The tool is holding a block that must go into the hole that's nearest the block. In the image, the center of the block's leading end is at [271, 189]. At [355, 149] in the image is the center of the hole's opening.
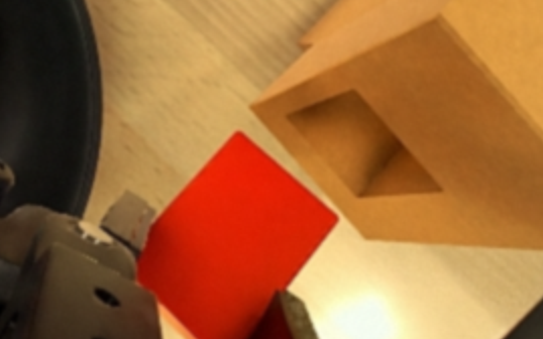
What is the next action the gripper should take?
Tilt the block's back end 4° left, pivoting on its leading end. Twist it 13° clockwise, as seen from its back end. Shift the block 7.6 mm right. Then slide it straight in.
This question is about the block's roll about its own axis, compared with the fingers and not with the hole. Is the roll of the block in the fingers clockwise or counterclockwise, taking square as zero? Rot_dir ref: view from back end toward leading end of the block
counterclockwise
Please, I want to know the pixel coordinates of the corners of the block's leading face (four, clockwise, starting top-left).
[238, 127], [342, 217], [298, 240], [216, 167]
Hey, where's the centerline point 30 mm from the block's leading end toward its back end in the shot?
[184, 292]
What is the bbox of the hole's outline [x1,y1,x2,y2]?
[283, 88, 445, 197]
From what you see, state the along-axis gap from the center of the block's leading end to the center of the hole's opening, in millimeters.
22.0 mm
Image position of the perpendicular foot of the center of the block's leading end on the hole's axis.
[295, 213]
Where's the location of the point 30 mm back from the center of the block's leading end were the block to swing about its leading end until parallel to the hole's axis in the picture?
[178, 285]
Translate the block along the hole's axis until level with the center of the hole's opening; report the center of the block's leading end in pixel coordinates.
[331, 127]
